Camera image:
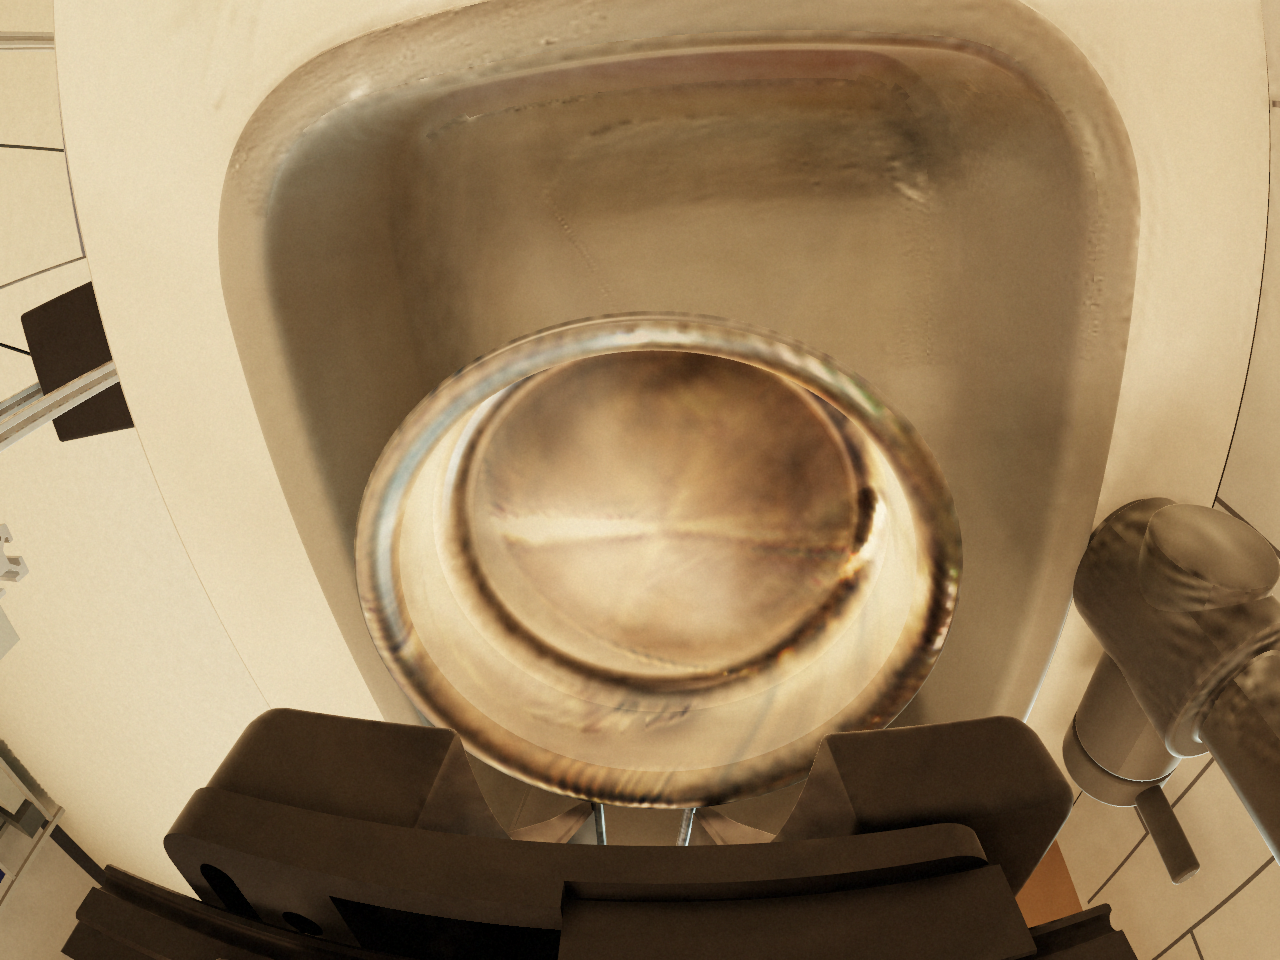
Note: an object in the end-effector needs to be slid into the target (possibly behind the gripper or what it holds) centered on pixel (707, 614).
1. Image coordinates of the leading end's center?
(659, 532)

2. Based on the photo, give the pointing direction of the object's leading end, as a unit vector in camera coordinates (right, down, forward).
[0.07, -0.46, 0.89]

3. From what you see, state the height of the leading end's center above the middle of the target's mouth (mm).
1 mm

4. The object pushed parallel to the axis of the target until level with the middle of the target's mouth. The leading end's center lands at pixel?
(659, 530)

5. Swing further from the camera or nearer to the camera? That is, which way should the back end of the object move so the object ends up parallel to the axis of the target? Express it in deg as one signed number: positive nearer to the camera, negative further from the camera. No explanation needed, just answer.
-1

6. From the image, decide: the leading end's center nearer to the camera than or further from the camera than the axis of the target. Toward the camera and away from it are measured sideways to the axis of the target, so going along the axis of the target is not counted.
Nearer

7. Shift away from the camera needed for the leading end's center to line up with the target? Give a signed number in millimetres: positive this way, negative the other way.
21

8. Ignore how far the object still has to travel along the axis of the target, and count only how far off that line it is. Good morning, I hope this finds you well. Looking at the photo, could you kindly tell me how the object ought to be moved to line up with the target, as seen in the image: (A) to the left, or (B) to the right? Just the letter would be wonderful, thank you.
B

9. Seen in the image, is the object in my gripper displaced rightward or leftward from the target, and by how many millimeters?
Leftward, 10 mm

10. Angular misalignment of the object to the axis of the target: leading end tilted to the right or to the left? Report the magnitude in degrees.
Right, 1°
